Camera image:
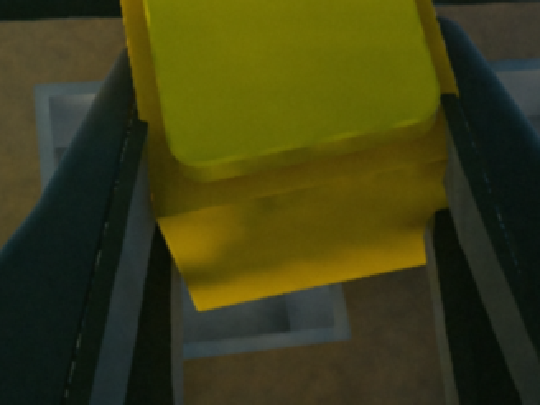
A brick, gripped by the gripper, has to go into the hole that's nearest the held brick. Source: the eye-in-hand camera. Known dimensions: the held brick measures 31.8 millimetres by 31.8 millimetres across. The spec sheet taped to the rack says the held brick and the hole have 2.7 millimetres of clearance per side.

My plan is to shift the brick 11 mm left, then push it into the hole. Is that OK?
Not yet. Swing the brick's rear end 17 degrees right, pivoting on its leading end. Then make that move, and slide it straight in.
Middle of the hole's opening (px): [189, 209]
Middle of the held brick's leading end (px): [296, 168]
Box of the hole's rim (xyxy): [48, 83, 335, 356]
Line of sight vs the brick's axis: 20 degrees
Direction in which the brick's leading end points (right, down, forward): [0.06, 0.45, 0.89]
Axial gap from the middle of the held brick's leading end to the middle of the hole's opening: 19 mm
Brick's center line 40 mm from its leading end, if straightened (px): [398, 38]
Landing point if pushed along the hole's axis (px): [261, 211]
